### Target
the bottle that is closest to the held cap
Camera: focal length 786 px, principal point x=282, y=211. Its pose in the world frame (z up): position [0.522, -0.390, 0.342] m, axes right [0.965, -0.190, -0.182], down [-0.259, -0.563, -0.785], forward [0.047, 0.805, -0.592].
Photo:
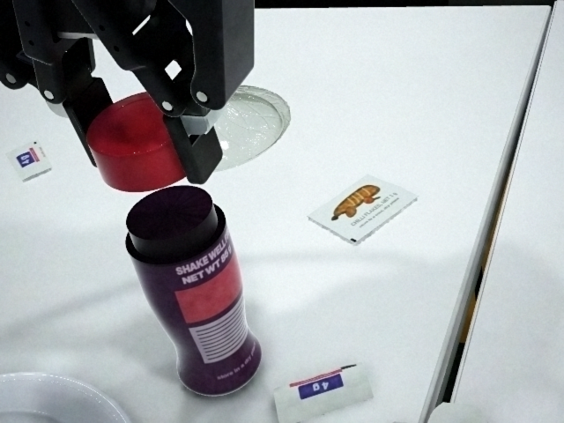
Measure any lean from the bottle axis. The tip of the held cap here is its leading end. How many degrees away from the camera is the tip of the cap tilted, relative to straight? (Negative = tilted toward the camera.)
3°
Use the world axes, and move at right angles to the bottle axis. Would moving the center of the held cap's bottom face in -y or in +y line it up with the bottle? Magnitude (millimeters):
+y, 4 mm
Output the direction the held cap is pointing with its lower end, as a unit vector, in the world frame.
[0.02, 0.05, -1.00]
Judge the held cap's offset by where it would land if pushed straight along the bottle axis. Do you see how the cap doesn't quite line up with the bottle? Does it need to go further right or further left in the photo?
It needs to go further left.
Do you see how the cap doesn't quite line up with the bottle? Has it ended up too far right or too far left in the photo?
It's ended up too far right.
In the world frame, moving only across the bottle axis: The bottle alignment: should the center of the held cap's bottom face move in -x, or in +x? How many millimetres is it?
-x, 2 mm
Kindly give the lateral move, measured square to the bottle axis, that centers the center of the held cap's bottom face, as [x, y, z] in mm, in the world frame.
[-2.1, 3.5, 0.0]
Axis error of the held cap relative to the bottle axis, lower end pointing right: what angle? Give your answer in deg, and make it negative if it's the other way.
1
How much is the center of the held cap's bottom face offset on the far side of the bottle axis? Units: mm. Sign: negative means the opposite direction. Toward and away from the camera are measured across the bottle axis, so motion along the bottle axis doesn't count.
-4
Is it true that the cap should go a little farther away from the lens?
Yes
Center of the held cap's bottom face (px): x=154, y=157
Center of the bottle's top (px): x=169, y=211
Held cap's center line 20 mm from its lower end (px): x=141, y=120
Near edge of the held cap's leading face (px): x=165, y=187
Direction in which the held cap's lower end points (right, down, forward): [0.19, 0.75, 0.63]
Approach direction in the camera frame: [0.18, 0.79, 0.59]
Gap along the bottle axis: 33 mm
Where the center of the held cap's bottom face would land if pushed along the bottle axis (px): x=174, y=214
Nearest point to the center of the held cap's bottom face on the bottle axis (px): x=149, y=154
